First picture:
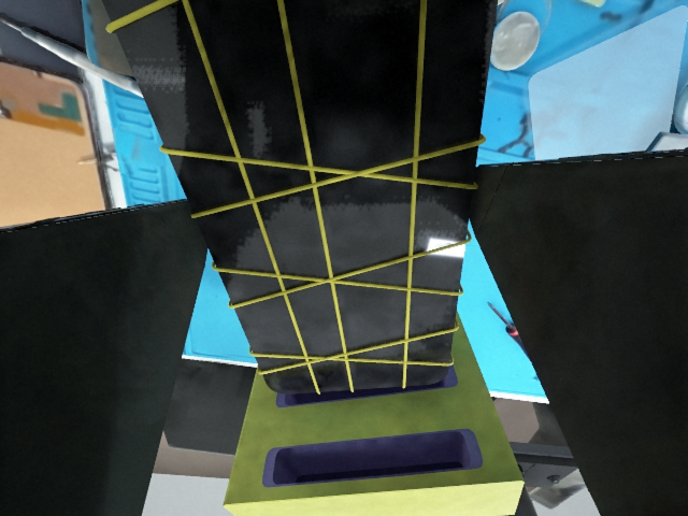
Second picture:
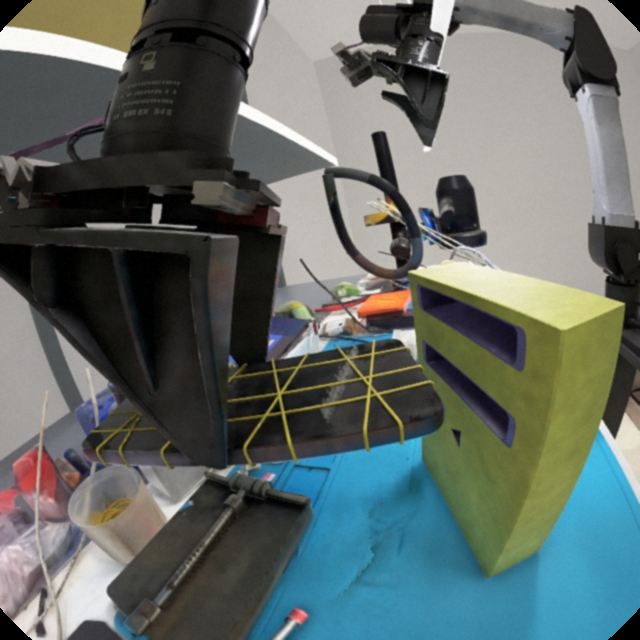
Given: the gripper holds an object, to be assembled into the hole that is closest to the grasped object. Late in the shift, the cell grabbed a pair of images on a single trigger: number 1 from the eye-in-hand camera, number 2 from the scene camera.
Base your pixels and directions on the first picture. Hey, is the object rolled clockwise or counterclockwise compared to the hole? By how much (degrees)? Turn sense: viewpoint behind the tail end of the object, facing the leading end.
0 degrees

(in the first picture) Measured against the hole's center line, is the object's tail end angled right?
yes

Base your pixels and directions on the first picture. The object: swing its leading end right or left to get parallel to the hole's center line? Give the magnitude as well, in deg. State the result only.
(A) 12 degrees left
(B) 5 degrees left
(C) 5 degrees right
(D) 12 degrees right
C

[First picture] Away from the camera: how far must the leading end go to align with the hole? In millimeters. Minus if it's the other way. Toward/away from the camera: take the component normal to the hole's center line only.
11.2

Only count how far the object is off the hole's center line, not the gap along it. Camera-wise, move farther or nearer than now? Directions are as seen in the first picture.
Farther
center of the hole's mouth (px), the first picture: (363, 383)
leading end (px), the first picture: (357, 383)
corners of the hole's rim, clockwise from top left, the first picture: (287, 380), (442, 361), (449, 386), (283, 405)
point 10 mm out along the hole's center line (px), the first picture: (359, 371)
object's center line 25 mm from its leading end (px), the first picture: (352, 345)
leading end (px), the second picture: (422, 372)
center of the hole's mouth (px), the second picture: (459, 383)
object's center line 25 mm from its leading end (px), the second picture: (367, 384)
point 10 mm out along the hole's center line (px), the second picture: (440, 388)
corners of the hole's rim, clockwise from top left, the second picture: (425, 341), (510, 415), (505, 443), (426, 362)
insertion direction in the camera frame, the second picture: [0.98, -0.22, 0.03]
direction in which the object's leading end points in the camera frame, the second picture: [0.98, -0.19, -0.06]
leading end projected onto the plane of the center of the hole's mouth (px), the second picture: (458, 361)
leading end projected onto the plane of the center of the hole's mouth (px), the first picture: (365, 405)

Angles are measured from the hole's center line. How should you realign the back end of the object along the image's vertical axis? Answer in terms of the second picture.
Tilt it down

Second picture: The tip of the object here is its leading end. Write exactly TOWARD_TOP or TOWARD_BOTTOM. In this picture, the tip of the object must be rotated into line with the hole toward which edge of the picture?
TOWARD_TOP
